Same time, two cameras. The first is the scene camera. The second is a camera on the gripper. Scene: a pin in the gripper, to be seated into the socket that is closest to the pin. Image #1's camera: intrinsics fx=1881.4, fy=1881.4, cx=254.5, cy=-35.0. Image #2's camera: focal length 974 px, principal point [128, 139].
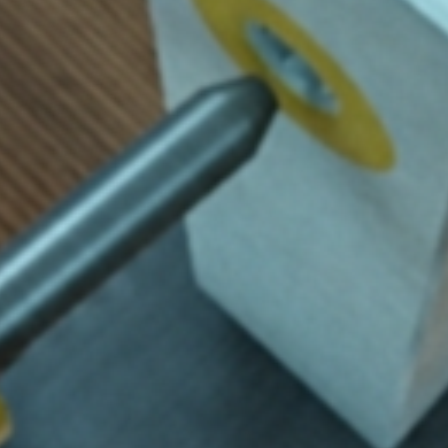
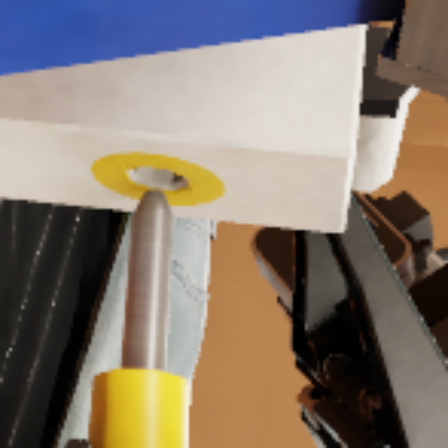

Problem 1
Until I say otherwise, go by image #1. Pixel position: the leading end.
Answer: [266, 90]
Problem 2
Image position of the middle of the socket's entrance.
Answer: [288, 68]
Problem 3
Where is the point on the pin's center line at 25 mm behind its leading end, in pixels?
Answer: [54, 265]
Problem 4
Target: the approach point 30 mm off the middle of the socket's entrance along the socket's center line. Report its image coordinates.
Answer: [57, 310]
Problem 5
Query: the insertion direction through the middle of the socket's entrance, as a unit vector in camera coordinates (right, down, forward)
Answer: [0.67, -0.68, 0.29]
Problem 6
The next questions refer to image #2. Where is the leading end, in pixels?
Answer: [154, 193]
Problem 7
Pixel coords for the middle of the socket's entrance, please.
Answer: [157, 180]
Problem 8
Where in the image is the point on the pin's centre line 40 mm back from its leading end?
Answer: [140, 403]
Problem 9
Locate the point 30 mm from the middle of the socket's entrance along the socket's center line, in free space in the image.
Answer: [132, 333]
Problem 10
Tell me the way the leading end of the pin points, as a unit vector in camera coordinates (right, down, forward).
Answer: [0.07, -0.87, 0.48]
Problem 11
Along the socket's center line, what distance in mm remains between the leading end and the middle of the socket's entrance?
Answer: 2.9 mm
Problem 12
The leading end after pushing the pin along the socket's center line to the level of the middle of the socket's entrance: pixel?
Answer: [156, 179]
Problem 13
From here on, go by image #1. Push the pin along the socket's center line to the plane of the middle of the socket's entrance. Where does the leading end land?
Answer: [287, 68]
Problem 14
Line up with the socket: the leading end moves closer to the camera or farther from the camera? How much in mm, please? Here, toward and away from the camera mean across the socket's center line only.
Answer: Closer, 0.2 mm
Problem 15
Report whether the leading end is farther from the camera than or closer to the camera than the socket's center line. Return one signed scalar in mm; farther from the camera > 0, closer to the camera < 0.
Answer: 0.2
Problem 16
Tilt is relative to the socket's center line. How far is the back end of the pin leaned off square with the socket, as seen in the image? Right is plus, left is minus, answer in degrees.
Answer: -6°
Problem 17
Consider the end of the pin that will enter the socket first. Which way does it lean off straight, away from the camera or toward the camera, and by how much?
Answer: Away from the camera, 5°
